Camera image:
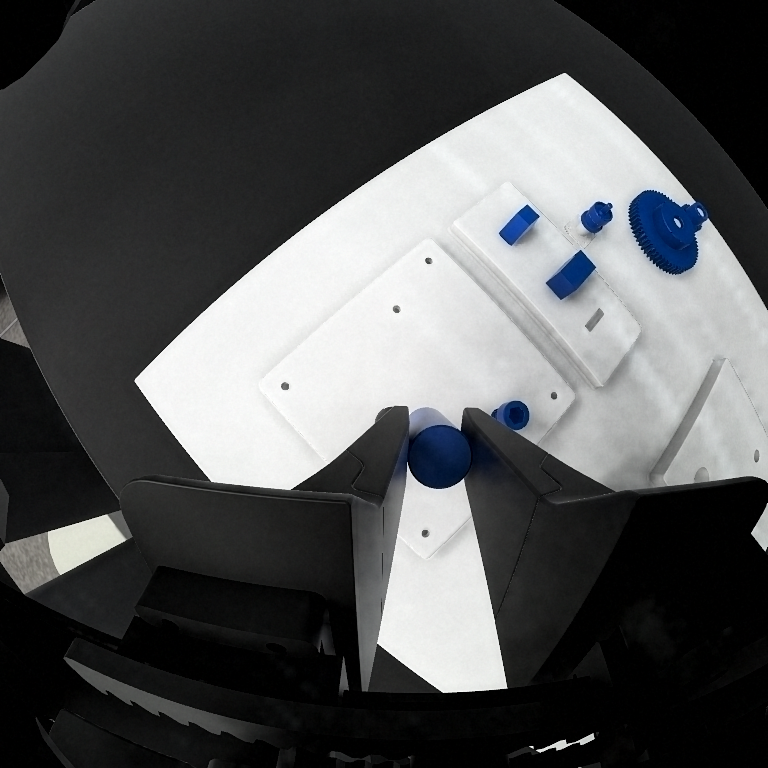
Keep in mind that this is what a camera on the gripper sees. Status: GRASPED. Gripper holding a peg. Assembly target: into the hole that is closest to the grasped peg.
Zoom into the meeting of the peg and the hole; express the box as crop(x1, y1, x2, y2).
crop(320, 340, 490, 510)
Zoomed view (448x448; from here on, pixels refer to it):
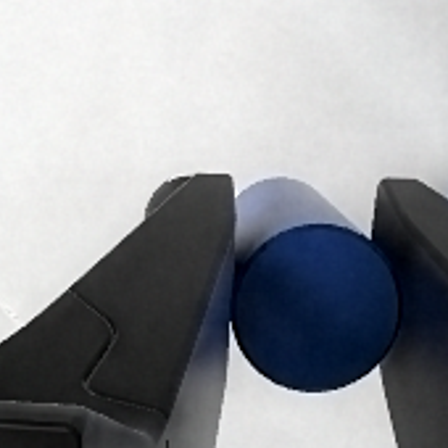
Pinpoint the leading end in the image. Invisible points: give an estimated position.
(279, 234)
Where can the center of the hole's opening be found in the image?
(196, 223)
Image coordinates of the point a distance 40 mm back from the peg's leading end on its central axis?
(307, 291)
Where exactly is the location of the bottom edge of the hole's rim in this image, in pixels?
(196, 275)
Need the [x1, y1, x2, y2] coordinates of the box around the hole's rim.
[144, 171, 247, 274]
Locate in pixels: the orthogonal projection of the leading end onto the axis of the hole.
(223, 216)
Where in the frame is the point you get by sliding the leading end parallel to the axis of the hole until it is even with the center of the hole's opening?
(242, 238)
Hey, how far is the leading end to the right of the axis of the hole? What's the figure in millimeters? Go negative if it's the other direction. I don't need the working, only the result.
+8
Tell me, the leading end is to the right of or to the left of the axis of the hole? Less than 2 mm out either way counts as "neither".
right
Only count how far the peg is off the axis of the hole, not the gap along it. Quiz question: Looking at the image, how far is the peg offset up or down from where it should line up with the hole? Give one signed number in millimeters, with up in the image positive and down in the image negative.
-3 mm
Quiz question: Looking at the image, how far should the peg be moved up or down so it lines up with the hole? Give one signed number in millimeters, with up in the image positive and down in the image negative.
+3 mm
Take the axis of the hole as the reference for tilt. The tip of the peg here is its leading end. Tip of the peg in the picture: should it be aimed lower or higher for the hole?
lower
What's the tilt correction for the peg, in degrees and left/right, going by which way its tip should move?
7° left
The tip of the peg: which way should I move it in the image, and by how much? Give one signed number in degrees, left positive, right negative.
7°
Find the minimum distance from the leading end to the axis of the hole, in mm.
8 mm
